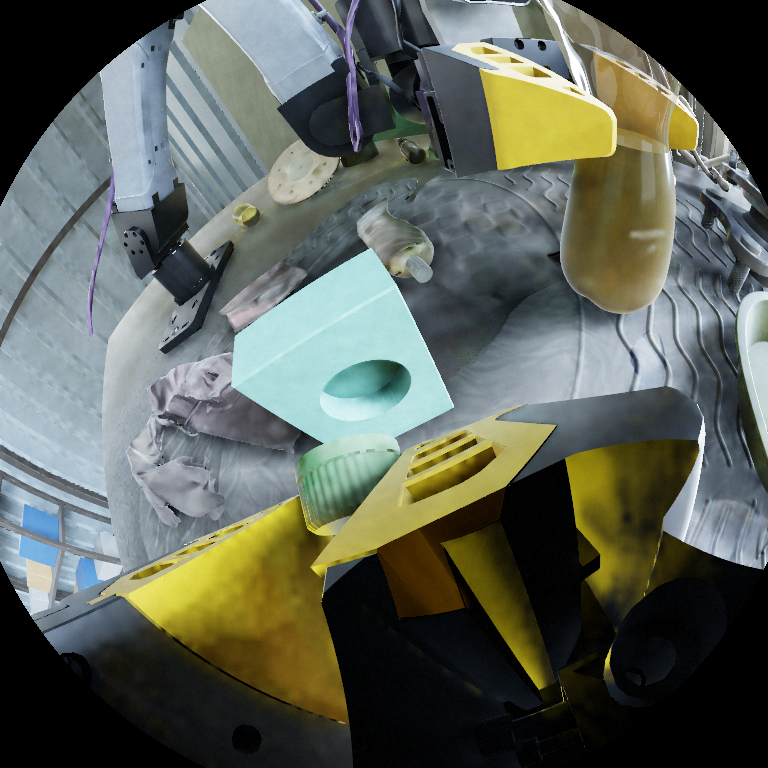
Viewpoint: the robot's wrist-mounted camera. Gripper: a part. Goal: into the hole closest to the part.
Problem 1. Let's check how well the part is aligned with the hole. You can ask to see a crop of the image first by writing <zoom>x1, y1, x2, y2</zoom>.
<zoom>200, 310, 500, 610</zoom>
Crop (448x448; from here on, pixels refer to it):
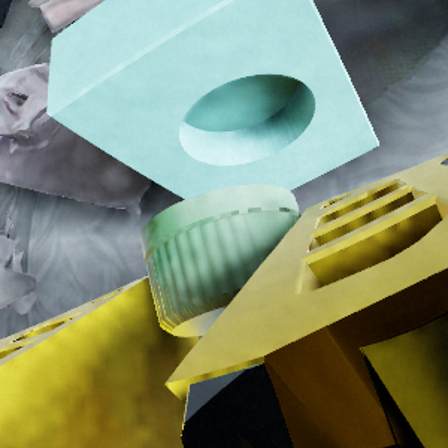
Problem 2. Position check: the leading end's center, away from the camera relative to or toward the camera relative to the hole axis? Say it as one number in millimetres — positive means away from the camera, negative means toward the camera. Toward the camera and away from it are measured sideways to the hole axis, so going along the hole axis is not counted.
-4
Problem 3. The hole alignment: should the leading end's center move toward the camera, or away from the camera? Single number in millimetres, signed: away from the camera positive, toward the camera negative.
+4
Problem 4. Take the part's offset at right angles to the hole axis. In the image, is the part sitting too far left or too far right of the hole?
Left
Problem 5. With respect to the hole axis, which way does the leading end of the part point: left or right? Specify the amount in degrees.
0.8 degrees left
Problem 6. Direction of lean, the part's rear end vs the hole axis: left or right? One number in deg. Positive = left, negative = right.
-0.8
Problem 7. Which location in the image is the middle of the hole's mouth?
(249,124)
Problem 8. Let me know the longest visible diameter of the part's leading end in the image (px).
159
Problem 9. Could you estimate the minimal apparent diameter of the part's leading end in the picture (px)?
60
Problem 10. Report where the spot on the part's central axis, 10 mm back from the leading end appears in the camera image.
(235,276)
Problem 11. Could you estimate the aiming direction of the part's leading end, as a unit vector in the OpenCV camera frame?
[-0.32, -0.77, 0.55]
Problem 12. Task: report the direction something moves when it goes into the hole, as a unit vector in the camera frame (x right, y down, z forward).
[-0.30, -0.75, 0.59]
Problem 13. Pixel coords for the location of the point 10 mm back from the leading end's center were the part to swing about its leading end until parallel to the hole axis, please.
(234,276)
